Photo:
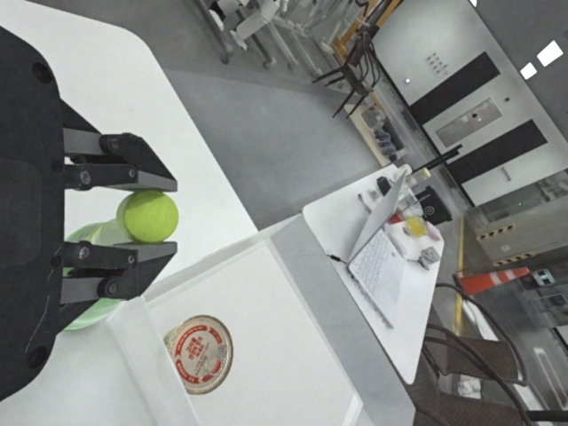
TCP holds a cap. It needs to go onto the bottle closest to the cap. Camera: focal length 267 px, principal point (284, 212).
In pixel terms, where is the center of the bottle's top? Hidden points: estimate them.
(124, 236)
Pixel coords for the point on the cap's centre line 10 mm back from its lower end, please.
(152, 216)
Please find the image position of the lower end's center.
(145, 216)
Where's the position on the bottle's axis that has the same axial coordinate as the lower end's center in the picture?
(138, 217)
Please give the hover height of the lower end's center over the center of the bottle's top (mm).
27 mm
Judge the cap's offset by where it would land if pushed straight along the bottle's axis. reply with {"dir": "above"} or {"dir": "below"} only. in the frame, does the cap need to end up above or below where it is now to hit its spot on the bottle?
{"dir": "below"}
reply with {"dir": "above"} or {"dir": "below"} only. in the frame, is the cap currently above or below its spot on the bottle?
{"dir": "above"}
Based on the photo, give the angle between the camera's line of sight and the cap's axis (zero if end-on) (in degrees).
20°
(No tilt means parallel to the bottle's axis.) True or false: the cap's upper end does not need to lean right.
true
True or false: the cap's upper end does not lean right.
false
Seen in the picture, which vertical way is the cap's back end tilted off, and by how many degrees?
Down, 23°
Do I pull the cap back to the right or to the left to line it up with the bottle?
left
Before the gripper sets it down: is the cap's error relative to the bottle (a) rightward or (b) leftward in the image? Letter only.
a
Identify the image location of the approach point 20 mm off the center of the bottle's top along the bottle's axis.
(134, 222)
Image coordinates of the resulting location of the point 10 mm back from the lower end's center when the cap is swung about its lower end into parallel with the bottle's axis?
(151, 208)
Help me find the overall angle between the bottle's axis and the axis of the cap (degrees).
26°
